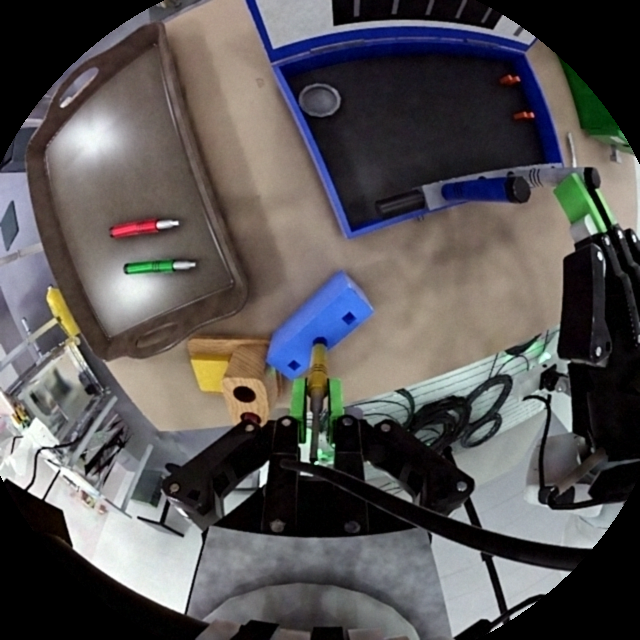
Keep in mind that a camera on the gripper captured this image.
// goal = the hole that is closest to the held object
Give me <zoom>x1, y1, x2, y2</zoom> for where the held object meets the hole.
<zoom>280, 320, 380, 420</zoom>
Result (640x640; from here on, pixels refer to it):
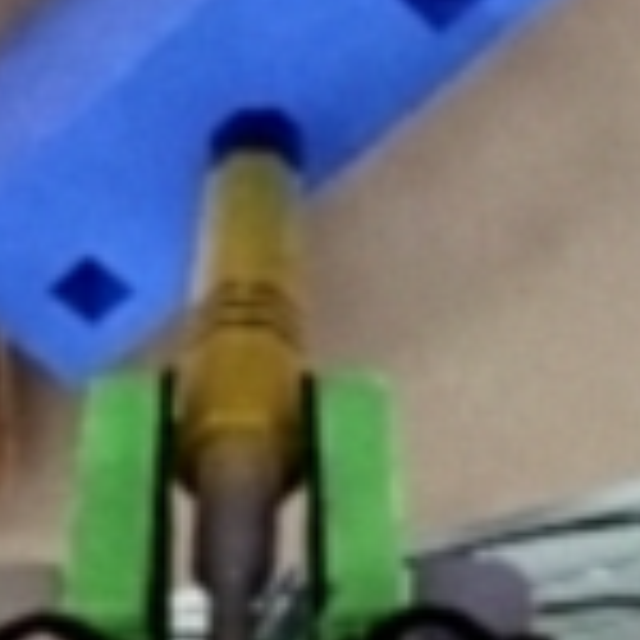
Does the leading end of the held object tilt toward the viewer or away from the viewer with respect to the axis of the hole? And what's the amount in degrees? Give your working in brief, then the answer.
If it were straight, the held object would be seen about 33° from end-on
It's seen about 23° from end-on
Its rear end leans 33 - 23 = 10° toward the viewer, so its leading end points away from the viewer
Final answer: 10° away
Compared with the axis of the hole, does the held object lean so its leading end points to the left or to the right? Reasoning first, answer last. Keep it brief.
Leading end at (256, 171)
50 mm back along its center line: (246, 346)
If it were straight, that would be at (270, 405)
The difference has a component of 20.6 px to the left
At about 8.78 px/mm, that's 20.6 / 8.78 = 2.3 mm
Its rear end leans asin(2.3 / 50) = 3° that way, so its leading end points to the right
Final answer: right
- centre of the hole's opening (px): (257, 149)
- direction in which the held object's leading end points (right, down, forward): [0.02, -0.29, 0.96]
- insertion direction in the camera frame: [-0.03, -0.45, 0.89]
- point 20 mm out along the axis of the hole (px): (263, 228)
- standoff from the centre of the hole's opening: 5.8 mm
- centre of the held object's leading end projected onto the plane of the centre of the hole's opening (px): (254, 150)
